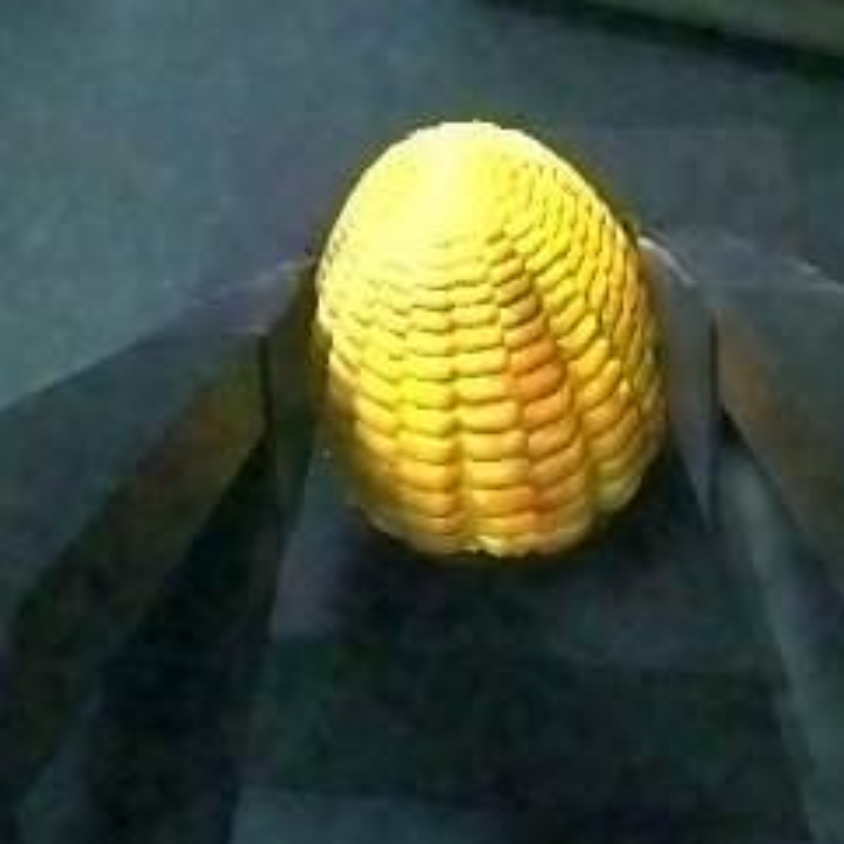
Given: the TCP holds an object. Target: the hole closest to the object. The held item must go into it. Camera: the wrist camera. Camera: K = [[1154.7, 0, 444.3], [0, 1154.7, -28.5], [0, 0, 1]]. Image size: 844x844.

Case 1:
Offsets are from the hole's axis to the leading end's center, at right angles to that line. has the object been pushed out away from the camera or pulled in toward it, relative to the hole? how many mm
pulled in toward the camera, 8.9 mm
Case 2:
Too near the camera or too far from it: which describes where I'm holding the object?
Too near the camera.
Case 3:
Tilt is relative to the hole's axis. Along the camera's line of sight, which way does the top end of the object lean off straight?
Toward the camera
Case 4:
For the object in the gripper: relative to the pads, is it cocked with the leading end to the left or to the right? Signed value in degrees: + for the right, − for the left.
+1.4
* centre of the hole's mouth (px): [492, 402]
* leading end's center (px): [491, 389]
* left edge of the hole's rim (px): [328, 429]
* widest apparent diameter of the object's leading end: 347 px
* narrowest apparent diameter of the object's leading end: 310 px
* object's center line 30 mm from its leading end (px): [462, 215]
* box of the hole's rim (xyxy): [329, 270, 660, 567]
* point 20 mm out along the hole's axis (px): [476, 302]
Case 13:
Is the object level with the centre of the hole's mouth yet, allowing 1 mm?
no
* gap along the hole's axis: 15.8 mm
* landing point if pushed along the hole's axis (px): [503, 466]
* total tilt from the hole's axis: 1.6°
